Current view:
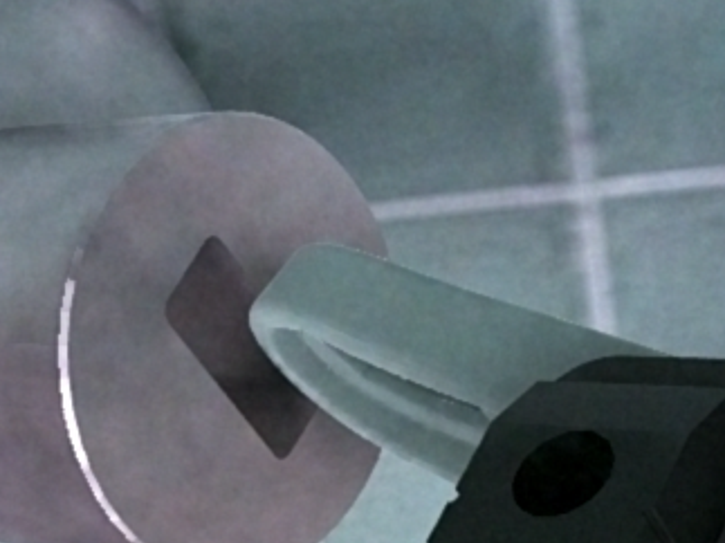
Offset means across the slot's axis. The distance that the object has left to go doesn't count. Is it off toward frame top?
Yes
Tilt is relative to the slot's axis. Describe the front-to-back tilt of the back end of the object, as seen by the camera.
Leaning toward the camera
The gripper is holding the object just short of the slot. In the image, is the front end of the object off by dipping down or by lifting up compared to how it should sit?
up
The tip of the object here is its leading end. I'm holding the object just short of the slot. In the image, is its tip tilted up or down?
Up
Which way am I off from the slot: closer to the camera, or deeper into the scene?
Deeper into the scene.
